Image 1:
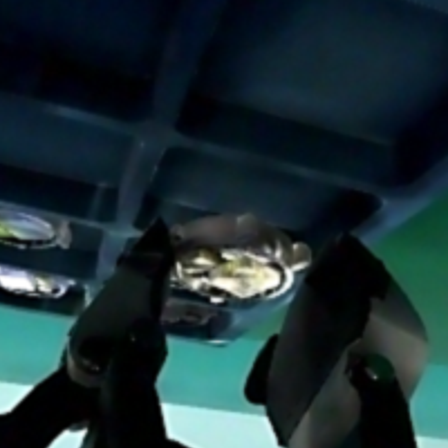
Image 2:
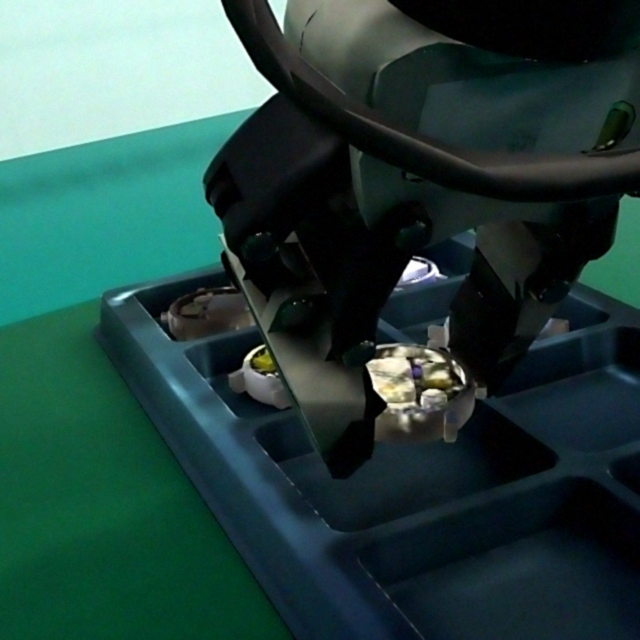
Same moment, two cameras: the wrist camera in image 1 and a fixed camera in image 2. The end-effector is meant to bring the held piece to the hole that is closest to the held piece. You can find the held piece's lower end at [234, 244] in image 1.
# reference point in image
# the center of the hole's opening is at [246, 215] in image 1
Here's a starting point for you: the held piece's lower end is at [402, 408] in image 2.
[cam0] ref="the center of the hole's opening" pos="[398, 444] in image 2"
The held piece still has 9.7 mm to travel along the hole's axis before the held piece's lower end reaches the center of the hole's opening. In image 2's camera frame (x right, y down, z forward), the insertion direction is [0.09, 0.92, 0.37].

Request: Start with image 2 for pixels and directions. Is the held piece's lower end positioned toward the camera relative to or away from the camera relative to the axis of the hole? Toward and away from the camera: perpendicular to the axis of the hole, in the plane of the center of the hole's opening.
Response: Away
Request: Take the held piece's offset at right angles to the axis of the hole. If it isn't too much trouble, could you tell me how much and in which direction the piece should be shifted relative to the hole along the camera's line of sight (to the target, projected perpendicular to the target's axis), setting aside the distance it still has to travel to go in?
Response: 2 mm toward the camera
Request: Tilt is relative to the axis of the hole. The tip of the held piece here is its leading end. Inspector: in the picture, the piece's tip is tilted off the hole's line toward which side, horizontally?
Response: Left
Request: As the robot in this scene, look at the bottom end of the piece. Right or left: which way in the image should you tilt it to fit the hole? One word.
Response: right
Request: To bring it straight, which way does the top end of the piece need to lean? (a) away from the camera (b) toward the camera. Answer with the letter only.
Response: a
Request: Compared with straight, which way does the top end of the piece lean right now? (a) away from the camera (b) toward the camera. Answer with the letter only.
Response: b
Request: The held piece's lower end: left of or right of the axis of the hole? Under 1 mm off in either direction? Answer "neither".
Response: Right
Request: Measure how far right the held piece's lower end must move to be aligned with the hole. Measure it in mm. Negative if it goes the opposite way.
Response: -2
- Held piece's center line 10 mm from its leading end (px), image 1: [230, 275]
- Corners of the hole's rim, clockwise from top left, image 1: [166, 142], [390, 199], [303, 267], [130, 229]
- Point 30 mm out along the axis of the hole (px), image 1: [235, 313]
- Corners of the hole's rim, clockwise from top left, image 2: [246, 428], [443, 374], [567, 462], [338, 537]
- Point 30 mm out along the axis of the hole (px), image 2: [391, 340]
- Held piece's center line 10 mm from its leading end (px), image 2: [403, 375]
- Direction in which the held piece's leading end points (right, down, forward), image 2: [0.01, 0.89, 0.46]
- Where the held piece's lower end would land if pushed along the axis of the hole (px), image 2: [404, 440]
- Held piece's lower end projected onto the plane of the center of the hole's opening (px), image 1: [238, 215]
